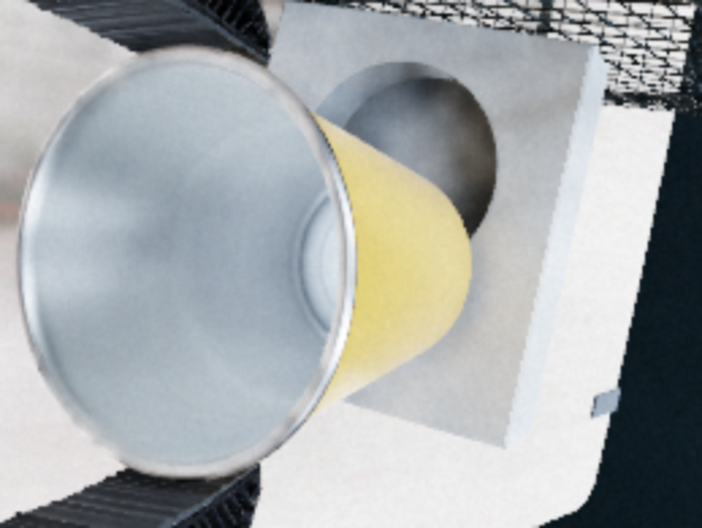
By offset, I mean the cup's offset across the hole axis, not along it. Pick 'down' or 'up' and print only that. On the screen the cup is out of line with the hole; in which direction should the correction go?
up
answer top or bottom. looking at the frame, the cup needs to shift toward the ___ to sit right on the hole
top
